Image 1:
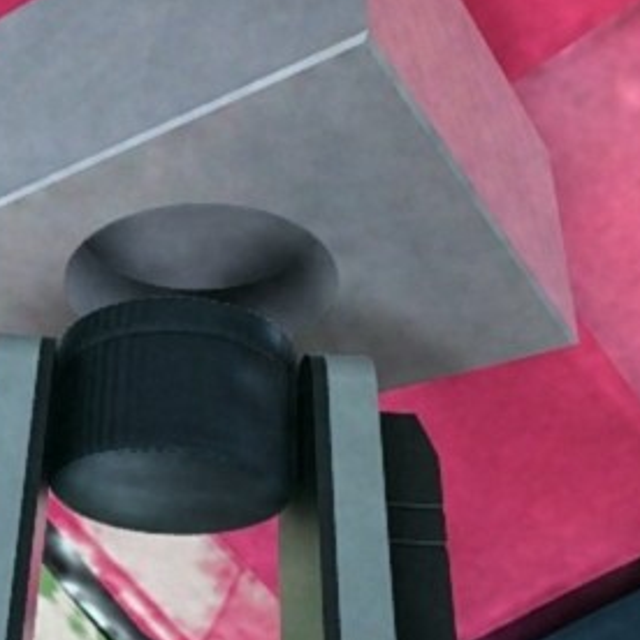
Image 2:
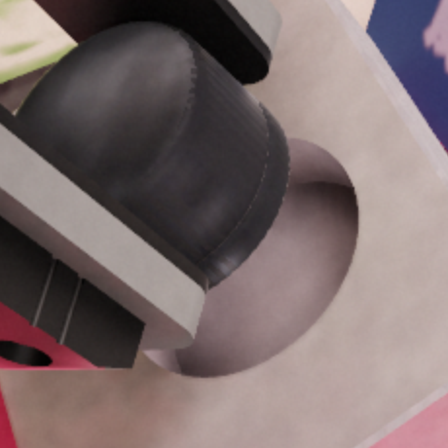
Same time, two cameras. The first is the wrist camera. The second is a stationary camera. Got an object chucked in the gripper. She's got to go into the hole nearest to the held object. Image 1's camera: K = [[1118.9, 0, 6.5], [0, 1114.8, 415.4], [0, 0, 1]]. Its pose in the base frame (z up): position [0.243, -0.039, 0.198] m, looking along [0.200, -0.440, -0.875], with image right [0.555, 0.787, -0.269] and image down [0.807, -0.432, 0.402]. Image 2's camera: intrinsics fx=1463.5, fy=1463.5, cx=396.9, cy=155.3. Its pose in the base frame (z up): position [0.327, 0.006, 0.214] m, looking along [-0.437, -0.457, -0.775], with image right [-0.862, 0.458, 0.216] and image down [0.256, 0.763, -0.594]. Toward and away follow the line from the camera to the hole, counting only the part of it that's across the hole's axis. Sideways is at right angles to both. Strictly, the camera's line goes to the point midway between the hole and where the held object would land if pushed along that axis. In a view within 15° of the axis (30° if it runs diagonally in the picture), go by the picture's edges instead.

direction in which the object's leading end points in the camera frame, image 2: [0.48, 0.51, 0.71]
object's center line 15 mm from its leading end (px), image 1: [171, 472]
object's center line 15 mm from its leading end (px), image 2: [110, 135]
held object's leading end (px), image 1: [175, 355]
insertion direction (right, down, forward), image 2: [0.43, 0.52, 0.74]
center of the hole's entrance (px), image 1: [198, 289]

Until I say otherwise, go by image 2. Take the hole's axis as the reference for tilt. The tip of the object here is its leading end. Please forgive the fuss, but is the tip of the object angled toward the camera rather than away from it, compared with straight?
Yes

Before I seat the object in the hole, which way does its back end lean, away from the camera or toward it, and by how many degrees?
Away from the camera, by 3 degrees.
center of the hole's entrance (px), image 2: [237, 252]
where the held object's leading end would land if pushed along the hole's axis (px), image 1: [177, 298]
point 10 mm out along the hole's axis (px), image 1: [196, 360]
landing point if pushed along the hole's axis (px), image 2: [226, 236]
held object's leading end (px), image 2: [189, 203]

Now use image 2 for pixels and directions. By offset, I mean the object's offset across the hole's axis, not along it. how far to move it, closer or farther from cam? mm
closer, 3.2 mm

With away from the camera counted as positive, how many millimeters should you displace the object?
-3.2 mm

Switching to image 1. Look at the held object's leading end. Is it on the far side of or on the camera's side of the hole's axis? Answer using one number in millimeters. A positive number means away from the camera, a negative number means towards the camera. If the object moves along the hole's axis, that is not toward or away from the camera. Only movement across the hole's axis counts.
+2.1

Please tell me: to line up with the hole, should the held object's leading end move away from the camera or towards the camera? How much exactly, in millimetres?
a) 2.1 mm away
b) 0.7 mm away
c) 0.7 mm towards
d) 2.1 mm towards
d
